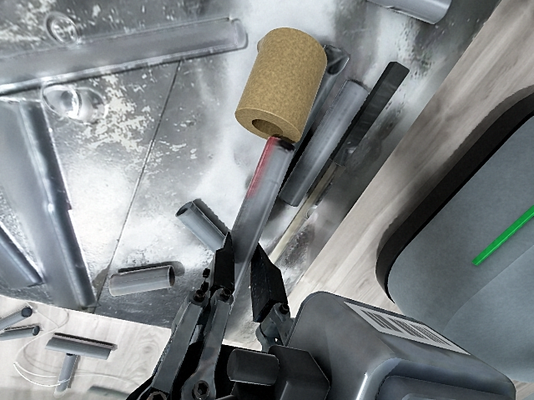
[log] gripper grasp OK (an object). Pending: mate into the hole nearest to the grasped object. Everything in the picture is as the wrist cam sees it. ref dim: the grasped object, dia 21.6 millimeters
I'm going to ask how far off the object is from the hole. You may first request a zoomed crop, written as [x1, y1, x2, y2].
[220, 70, 400, 250]
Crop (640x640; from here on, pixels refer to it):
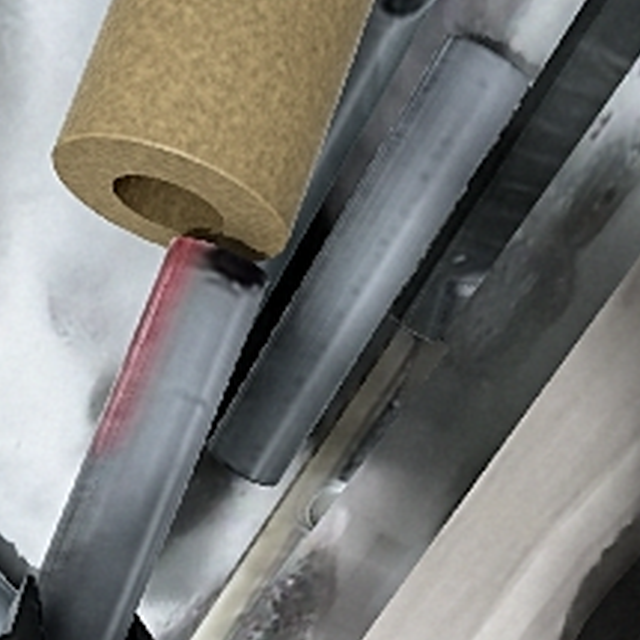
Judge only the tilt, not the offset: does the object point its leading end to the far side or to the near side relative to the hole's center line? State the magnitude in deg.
5° to the near side
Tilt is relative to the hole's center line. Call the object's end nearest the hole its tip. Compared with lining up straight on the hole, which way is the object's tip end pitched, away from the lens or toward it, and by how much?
Toward the lens, 5°
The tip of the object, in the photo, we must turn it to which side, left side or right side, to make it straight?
left
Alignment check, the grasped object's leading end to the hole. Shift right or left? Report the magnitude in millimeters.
13.4 mm left
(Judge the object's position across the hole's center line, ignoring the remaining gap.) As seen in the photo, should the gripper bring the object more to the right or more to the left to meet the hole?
It should bring it more to the left.
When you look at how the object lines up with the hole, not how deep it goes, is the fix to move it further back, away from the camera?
No
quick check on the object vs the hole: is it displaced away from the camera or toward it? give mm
away from the camera, 9.3 mm
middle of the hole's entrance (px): [168, 206]
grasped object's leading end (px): [220, 261]
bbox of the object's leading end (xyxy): [171, 237, 269, 283]
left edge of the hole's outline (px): [112, 185]
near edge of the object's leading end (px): [226, 249]
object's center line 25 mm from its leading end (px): [174, 373]
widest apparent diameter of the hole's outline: 119 px
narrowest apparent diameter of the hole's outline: 44 px
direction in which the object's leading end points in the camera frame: [0.37, -0.93, 0.00]
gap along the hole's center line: 3.4 mm
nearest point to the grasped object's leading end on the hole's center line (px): [162, 222]
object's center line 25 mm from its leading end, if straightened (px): [179, 373]
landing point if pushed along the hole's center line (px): [225, 246]
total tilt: 6°
